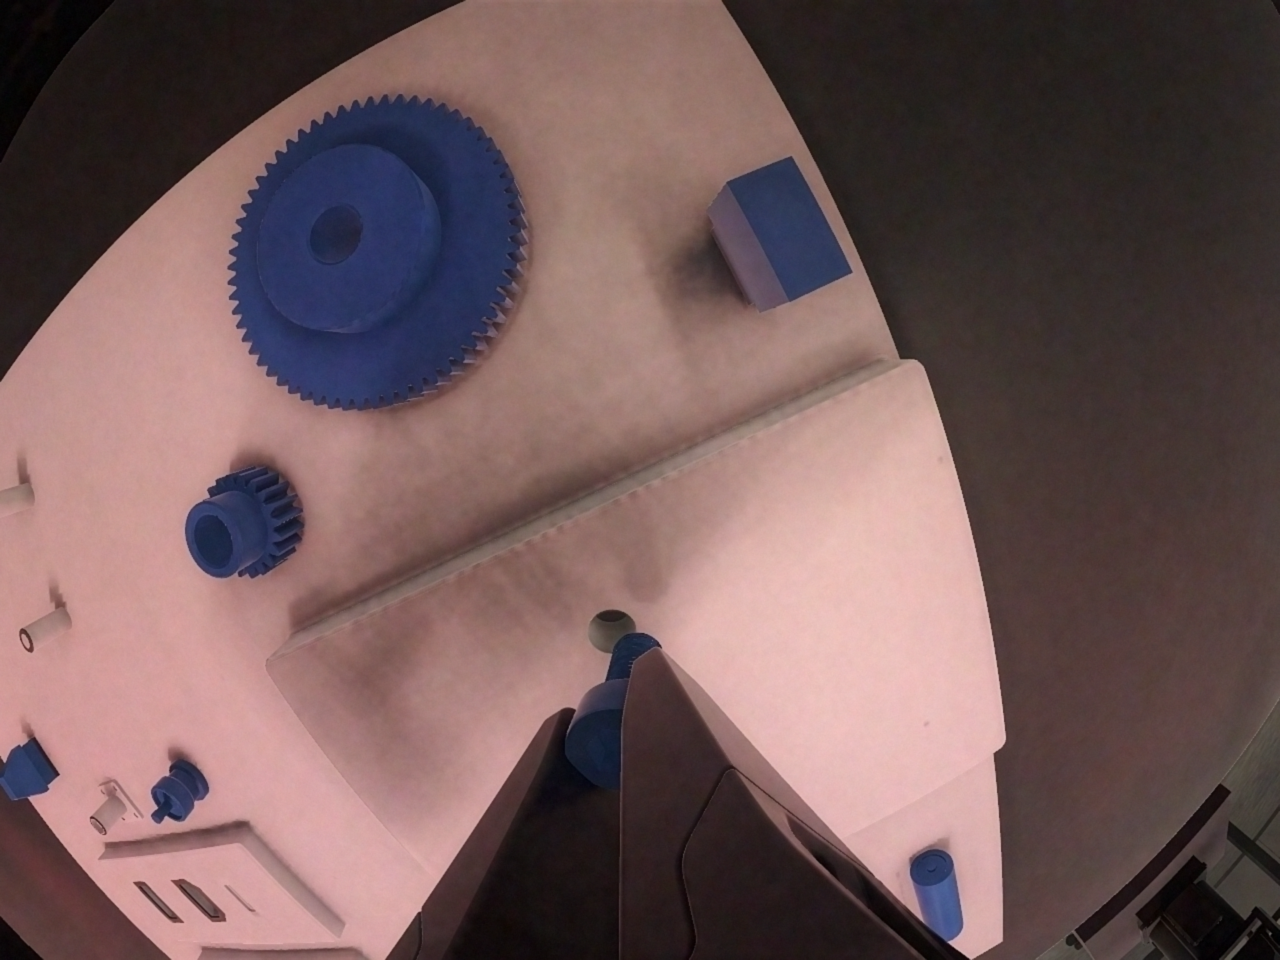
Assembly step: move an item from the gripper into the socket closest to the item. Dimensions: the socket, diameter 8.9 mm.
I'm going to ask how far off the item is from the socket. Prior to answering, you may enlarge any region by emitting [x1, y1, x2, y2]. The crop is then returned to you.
[550, 560, 700, 710]
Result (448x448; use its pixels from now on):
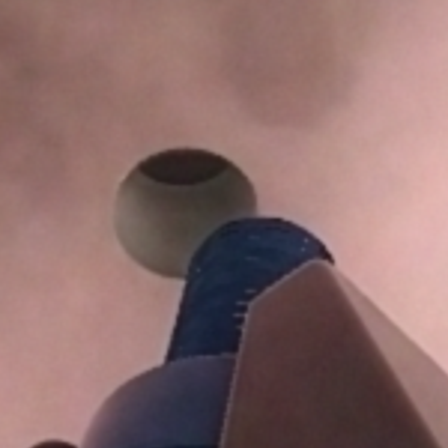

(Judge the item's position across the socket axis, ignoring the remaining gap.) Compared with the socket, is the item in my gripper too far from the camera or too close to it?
It's too close to the camera.

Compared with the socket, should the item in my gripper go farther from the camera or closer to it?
It should go farther from the camera.

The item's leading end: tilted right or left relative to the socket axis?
Right

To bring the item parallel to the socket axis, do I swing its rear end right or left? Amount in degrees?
Right, 8 deg
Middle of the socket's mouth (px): (185,215)
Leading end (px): (263,280)
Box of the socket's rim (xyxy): [113, 150, 257, 278]
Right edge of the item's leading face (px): (339,277)
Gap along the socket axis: 12 mm
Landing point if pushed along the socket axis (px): (252,190)
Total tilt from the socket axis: 9 deg
